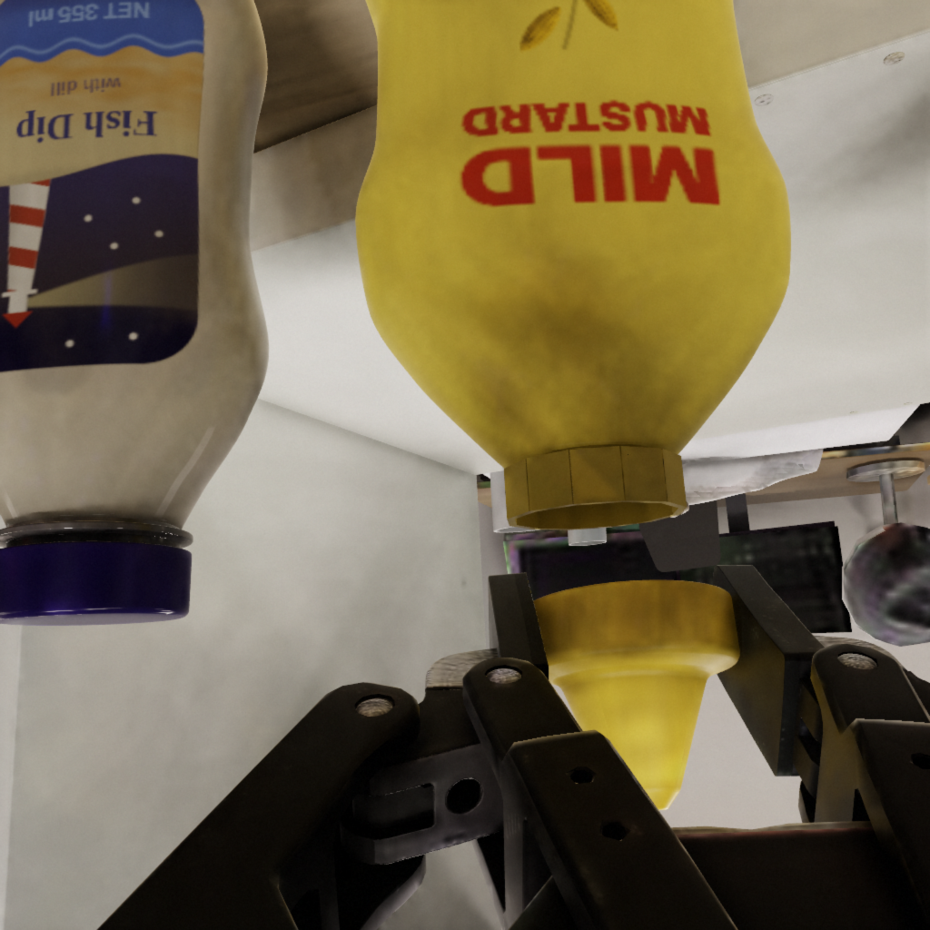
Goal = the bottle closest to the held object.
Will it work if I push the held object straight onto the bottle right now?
Not yet. Swing the held object's rear end 10.2 degrees to the far side, pivoting on its leading end. Move the held object 4 mm left and 8 mm to the near side. Then guide it straight on.
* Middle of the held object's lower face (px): (624, 606)
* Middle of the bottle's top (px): (594, 517)
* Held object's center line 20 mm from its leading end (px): (636, 717)
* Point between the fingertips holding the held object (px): (617, 614)
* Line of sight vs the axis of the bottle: 81.5 degrees
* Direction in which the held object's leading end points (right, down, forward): [-0.03, -0.92, 0.39]
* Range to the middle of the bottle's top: 15.8 cm
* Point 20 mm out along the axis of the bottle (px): (604, 628)
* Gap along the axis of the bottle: 16 mm
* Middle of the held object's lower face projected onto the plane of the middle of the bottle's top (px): (616, 521)
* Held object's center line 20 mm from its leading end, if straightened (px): (635, 718)
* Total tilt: 10.2 degrees
